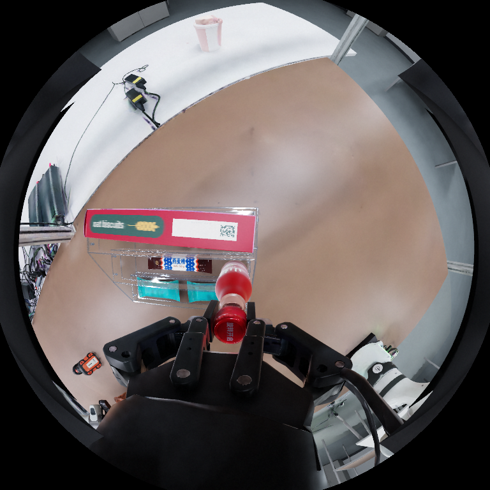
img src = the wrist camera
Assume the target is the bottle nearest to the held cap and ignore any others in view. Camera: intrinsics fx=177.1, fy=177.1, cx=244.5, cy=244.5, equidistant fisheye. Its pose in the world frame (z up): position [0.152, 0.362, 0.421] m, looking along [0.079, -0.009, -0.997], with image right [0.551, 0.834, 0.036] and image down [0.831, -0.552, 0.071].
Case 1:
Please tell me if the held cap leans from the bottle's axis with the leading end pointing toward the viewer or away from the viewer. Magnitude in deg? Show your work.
If it were straight, the held cap would be seen about 28° from end-on
It's seen about 31° from end-on
Its rear end leans 31 - 28 = 3° away from the viewer, so its leading end points toward the viewer
Answer: 3° toward
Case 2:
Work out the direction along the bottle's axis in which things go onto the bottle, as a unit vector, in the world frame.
[0.00, 0.00, -1.00]
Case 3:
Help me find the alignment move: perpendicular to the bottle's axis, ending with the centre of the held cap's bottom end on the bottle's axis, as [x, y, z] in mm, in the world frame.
[3.5, -2.7, 0.0]
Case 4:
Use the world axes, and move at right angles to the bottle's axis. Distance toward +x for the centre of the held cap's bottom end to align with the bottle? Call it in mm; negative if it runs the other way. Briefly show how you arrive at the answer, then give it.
Move to the right ≈ 0.1 mm, along [0.62, 0.78, 0.00]
Move away from the viewer ≈ 4.5 mm, along [0.78, -0.62, 0.00]
x: 0.1 × 0.62 + 4.5 × 0.78 = 3.6 mm
Answer: 3.6
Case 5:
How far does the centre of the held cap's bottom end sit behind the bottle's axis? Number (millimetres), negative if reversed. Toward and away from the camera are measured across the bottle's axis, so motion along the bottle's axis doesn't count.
-4.5
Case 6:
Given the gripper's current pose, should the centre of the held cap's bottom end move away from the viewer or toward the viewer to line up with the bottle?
away
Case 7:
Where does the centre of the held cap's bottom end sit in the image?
(231, 319)
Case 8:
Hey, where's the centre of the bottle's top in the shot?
(232, 312)
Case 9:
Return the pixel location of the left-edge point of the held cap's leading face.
(215, 317)
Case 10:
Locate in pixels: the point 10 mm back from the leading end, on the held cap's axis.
(230, 325)
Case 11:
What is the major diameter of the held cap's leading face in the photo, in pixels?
33
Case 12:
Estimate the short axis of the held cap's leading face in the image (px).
27
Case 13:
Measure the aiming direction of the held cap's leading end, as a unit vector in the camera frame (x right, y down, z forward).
[-0.01, -0.12, 0.99]
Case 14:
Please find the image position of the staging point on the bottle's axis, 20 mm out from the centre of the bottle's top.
(231, 322)
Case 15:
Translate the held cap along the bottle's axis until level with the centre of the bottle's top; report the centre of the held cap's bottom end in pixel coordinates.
(232, 308)
